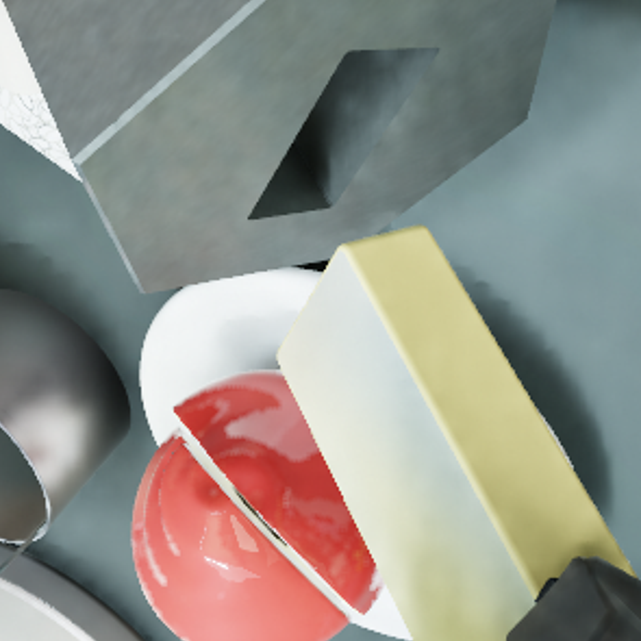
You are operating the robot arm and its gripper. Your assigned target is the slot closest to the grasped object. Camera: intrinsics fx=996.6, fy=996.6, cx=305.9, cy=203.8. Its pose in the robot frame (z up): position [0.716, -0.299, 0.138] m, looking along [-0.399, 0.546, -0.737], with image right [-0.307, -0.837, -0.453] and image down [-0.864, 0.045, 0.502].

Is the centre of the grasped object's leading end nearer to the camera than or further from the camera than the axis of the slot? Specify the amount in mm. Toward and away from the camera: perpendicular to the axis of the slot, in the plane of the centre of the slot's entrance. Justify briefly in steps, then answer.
Leading end at [343, 290], slot at [338, 138]
Gap along the axis ≈ 11.4 mm
Pushed straight in, it lands at [301, 212]
Its miss has a component of 45.6 px further from the camera
Scale that way ≈ 4.05 px/mm
Offset = 45.6 / 4.05 = 11.3 mm
Final answer: Further, 11.3 mm
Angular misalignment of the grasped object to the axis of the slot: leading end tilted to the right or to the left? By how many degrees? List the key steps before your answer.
Leading end at [343, 290]
30 mm back along its center line: [475, 535]
If it were straight, that would be at [477, 533]
The difference has a component of 3.0 px to the left
At about 9.86 px/mm, that's 3.0 / 9.86 = 0.3 mm
Its back end leans asin(0.3 / 30) = 1° that way, so its leading end points to the right
Final answer: Right, 1°
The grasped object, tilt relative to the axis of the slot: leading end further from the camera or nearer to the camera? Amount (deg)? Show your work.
If it were straight, the grasped object would be seen about 69° from end-on
It's seen about 69° from end-on
Its back end leans 69 - 69 = 0°
Final answer: 0°
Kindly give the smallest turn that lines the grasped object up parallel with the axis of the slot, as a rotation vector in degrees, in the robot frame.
[0, 0, 1]
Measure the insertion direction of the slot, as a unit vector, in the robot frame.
[0.63, 0.57, -0.53]
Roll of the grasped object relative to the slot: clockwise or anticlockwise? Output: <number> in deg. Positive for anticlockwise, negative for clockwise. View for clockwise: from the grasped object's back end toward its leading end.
+7
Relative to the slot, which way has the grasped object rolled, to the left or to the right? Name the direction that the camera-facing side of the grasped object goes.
Left
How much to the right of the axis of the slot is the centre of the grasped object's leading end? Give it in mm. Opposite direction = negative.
-8.0
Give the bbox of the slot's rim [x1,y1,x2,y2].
[245, 47, 442, 220]
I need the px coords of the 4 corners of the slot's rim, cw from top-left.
[346, 50], [442, 47], [332, 207], [245, 220]
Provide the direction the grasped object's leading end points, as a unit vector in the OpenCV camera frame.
[-0.43, -0.79, 0.44]
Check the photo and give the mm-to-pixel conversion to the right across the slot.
9.1
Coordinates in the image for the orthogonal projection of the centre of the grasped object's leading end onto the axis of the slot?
[387, 220]
